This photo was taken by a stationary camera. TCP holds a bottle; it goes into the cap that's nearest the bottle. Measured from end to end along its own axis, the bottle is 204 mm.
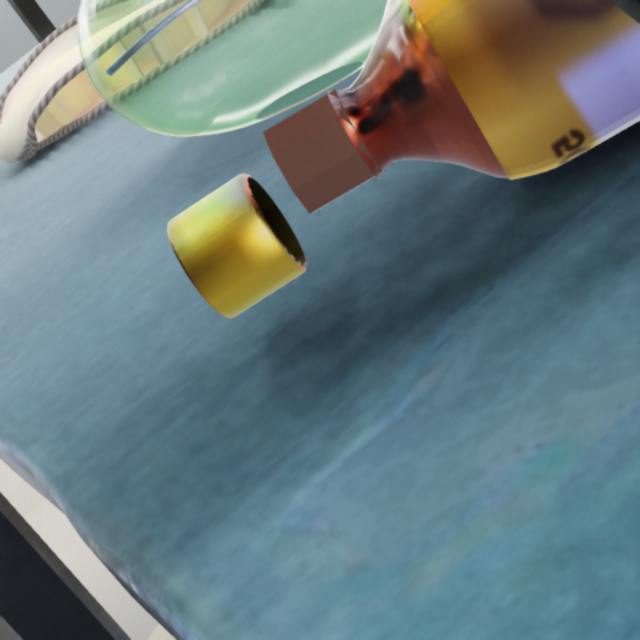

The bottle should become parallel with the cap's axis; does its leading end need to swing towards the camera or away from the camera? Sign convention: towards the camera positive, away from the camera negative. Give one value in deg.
0
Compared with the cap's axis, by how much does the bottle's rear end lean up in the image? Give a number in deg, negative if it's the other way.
-3
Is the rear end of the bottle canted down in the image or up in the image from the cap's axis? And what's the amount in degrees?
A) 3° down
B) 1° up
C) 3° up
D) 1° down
A
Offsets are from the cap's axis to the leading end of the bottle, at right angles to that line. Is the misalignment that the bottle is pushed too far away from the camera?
No
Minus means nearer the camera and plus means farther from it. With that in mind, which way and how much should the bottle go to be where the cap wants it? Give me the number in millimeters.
+2.8 mm
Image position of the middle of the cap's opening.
[276, 220]
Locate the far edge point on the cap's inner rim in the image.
[283, 215]
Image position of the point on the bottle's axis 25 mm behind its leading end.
[366, 127]
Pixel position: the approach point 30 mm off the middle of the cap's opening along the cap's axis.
[366, 162]
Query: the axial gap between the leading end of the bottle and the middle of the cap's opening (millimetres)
10.7
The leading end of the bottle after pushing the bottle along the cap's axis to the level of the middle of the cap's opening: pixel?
[257, 193]
